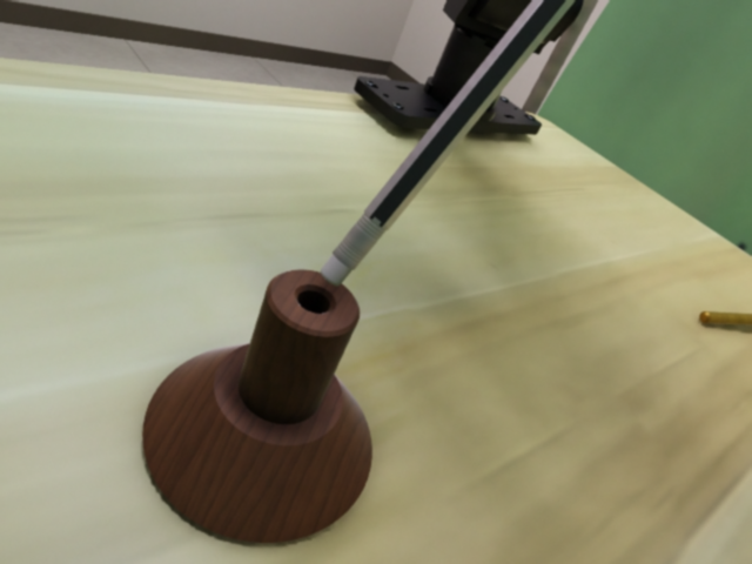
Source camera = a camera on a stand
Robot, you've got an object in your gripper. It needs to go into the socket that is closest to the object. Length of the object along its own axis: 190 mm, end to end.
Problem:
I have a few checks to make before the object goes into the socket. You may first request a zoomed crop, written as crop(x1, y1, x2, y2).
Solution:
crop(240, 190, 390, 340)
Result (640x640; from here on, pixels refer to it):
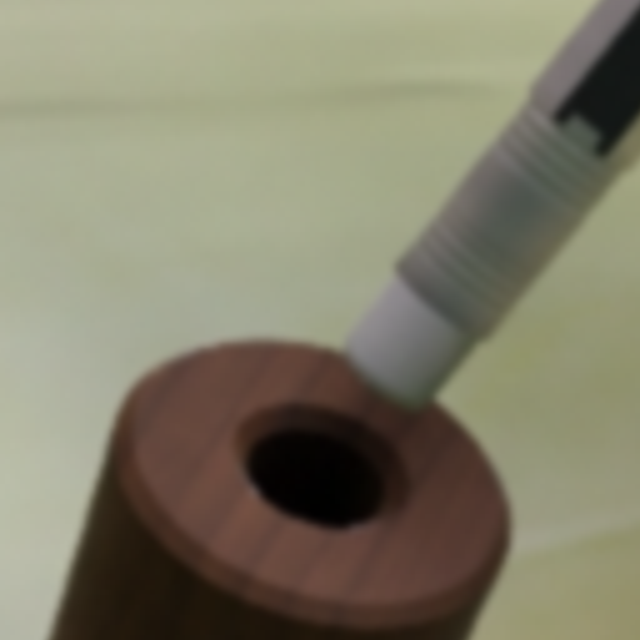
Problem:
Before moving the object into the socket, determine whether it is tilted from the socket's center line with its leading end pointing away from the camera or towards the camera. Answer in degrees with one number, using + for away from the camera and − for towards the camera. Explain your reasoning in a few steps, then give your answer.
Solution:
If it were straight, the object would be seen about 54° from end-on
It's seen about 77° from end-on
Its top leans 77 - 54 = 23° away from the camera, so its leading end points towards the camera
Answer: -23
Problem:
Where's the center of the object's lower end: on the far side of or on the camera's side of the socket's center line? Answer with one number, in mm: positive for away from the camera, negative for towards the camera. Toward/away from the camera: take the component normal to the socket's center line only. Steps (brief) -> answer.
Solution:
Leading end at (377, 382), socket at (321, 464)
Gap along the axis ≈ 5.6 mm
Pushed straight in, it lands at (351, 449)
Its miss has a component of 24.9 px away from the camera
Scale that way ≈ 9.93 px/mm
Offset = 24.9 / 9.93 = 2.5 mm
Answer: 2.5
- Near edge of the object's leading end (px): (378, 399)
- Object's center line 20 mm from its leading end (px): (578, 131)
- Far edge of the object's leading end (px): (376, 367)
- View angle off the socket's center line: 51 degrees
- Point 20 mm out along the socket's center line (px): (417, 210)
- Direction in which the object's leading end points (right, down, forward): [-0.63, 0.76, 0.18]
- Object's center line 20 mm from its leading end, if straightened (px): (479, 119)
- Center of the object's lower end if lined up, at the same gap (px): (347, 397)
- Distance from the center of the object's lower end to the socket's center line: 2.9 mm
